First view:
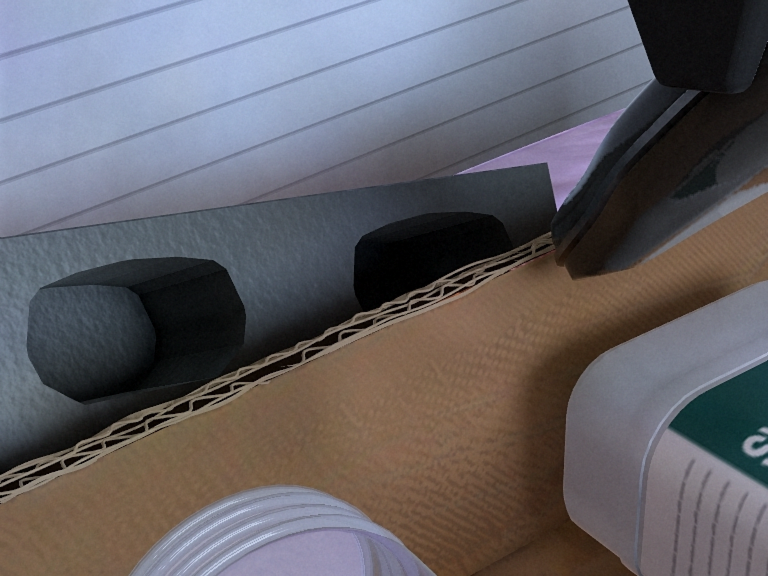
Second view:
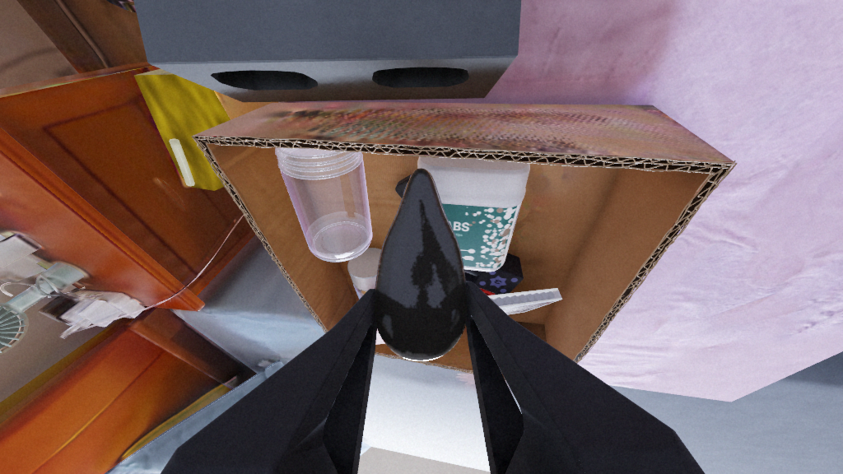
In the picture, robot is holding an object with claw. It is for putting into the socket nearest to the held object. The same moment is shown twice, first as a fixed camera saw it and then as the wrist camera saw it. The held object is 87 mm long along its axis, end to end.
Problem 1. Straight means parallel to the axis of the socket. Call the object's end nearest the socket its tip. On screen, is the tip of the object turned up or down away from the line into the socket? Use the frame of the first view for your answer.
down
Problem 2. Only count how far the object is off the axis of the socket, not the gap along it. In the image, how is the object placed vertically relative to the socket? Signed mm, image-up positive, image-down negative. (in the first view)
-3.6 mm
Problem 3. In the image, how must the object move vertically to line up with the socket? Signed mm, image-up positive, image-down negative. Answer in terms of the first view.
+3.6 mm
